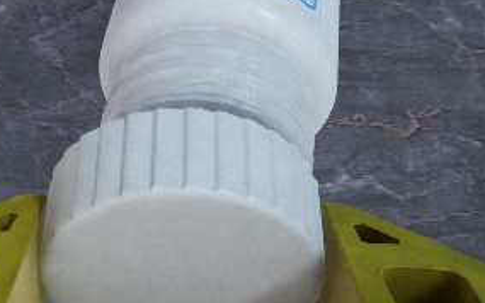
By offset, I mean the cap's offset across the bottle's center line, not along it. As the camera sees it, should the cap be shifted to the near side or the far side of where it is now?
the far side
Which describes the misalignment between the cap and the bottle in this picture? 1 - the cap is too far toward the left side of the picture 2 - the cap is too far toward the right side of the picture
1
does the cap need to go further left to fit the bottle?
no
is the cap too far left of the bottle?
yes
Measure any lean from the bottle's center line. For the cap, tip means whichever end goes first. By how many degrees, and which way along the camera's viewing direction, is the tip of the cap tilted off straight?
2° away from the camera
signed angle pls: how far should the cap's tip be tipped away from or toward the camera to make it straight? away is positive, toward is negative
-2°
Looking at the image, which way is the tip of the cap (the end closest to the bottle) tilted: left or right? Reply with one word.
left
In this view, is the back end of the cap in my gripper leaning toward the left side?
No
